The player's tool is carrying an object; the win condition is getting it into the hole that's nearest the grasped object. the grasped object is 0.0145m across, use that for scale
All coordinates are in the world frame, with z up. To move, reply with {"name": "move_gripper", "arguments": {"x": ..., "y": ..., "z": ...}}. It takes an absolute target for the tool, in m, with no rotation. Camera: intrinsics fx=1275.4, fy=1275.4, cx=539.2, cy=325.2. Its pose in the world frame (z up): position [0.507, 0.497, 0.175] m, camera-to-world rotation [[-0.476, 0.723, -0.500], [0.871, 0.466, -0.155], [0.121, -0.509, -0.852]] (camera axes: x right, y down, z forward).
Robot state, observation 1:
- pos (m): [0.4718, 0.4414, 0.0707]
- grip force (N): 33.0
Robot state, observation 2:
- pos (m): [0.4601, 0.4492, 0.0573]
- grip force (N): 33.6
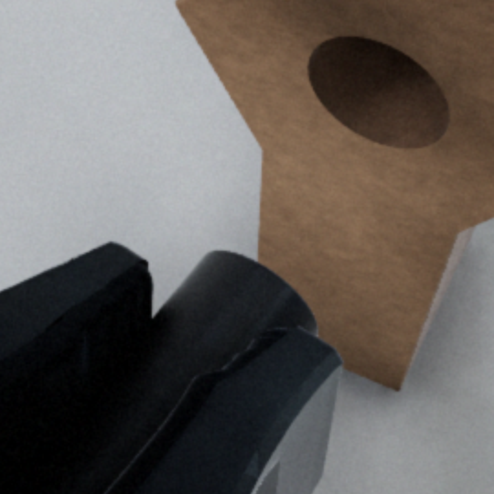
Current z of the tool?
0.0573
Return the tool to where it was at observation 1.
{"name": "move_gripper", "arguments": {"x": 0.4718, "y": 0.4414, "z": 0.0707}}
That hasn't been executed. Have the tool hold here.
{"name": "move_gripper", "arguments": {"x": 0.4601, "y": 0.4492, "z": 0.0573}}
